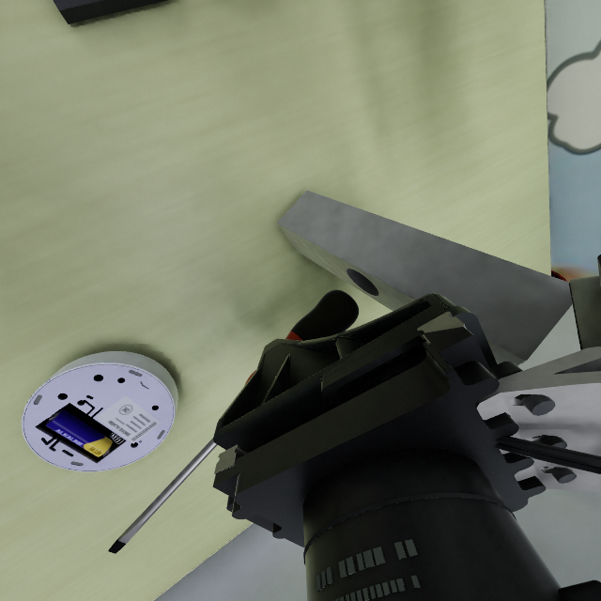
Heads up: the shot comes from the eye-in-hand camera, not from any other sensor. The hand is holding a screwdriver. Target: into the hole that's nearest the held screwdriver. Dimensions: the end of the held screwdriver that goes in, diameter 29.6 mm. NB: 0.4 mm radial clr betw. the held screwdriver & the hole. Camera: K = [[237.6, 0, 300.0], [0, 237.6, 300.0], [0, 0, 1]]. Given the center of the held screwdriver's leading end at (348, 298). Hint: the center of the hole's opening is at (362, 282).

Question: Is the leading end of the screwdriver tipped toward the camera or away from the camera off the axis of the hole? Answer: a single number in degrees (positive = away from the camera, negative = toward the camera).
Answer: 10.4
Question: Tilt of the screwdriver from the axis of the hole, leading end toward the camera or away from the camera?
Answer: away
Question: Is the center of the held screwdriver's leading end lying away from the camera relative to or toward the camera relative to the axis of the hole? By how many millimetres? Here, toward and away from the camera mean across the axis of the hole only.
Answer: Can't tell exactly from this view: somewhere between 2.0 mm toward and 9.0 mm away. I'd look again from closer, or from another side.
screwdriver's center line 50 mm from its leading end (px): (302, 347)
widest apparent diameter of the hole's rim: 41 px
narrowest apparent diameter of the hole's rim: 11 px
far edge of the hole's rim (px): (358, 286)
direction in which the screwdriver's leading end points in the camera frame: [0.69, -0.69, 0.23]
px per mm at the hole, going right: 1.3
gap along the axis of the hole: 16.3 mm
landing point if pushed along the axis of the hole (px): (362, 282)
